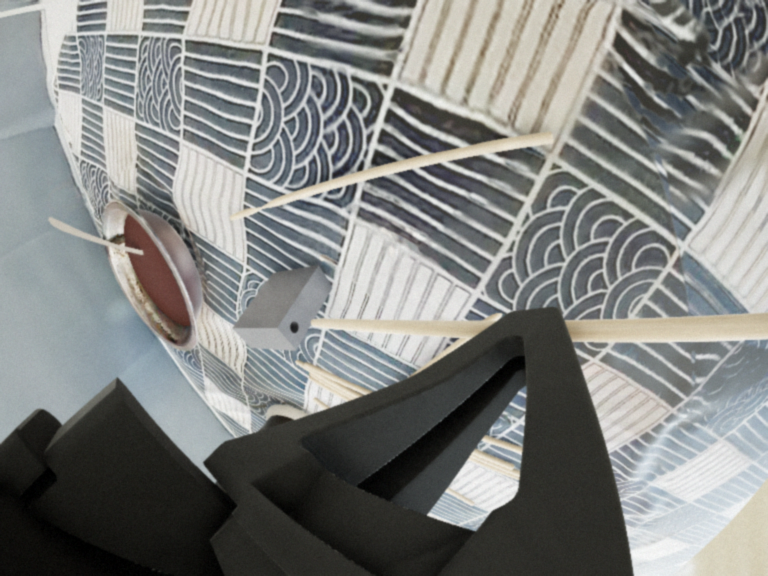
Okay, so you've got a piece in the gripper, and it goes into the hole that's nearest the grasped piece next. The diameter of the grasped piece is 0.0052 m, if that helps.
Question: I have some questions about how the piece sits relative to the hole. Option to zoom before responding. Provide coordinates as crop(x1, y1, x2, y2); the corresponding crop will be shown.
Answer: crop(260, 290, 360, 390)
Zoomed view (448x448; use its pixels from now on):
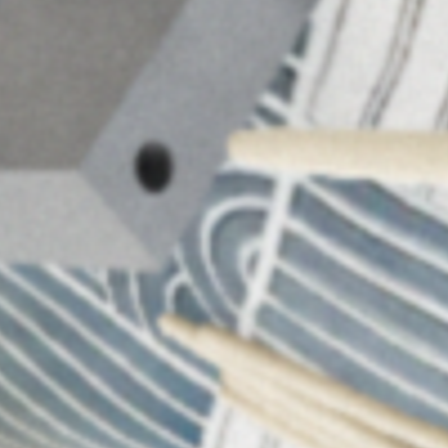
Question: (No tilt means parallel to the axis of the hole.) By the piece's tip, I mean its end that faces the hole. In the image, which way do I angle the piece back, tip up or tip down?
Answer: Tip down
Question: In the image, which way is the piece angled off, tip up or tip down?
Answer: Tip up
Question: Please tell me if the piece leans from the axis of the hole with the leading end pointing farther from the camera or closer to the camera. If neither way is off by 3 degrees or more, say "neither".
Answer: farther
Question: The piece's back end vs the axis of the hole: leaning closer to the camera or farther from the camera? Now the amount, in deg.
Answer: closer, 22 degrees
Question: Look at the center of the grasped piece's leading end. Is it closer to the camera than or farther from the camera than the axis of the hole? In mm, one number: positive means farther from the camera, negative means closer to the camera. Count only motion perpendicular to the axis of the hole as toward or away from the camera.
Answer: 4.7
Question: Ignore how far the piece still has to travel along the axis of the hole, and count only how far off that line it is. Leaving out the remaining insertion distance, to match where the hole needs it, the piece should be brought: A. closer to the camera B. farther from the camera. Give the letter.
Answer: A
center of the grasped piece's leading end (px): [238, 146]
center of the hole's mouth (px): [154, 167]
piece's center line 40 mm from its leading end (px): [417, 156]
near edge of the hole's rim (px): [134, 167]
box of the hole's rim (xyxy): [135, 140, 172, 193]
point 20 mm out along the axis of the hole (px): [277, 165]
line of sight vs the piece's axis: 26 degrees
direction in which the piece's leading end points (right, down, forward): [-0.61, 0.06, 0.79]
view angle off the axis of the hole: 44 degrees
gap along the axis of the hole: 9.9 mm
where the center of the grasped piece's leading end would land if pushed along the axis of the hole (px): [180, 147]
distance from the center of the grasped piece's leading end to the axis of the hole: 5.2 mm
